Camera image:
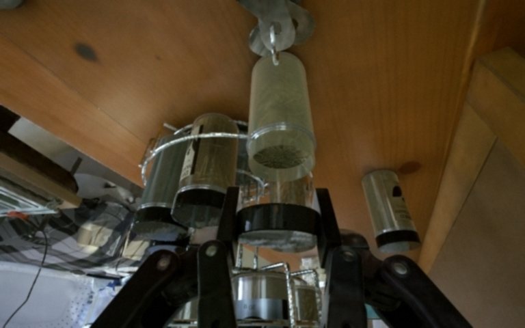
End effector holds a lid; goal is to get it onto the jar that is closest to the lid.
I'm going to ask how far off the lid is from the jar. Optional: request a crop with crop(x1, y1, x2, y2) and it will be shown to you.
crop(180, 110, 330, 260)
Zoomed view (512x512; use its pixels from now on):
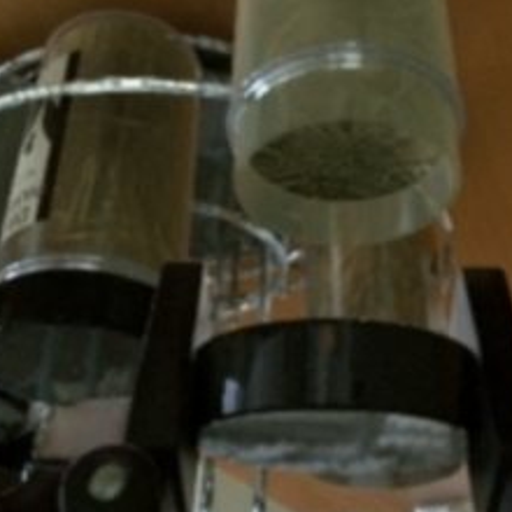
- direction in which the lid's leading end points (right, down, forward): [0.03, -0.87, 0.49]
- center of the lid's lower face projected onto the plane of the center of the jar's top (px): (329, 196)
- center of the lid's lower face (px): (333, 366)

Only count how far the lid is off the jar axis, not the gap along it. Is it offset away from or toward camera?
Away

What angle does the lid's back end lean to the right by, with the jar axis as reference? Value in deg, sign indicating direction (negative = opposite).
-1

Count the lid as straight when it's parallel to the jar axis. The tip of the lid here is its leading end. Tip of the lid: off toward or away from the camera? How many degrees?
Toward, 6°
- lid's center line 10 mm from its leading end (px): (333, 431)
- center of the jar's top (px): (346, 188)
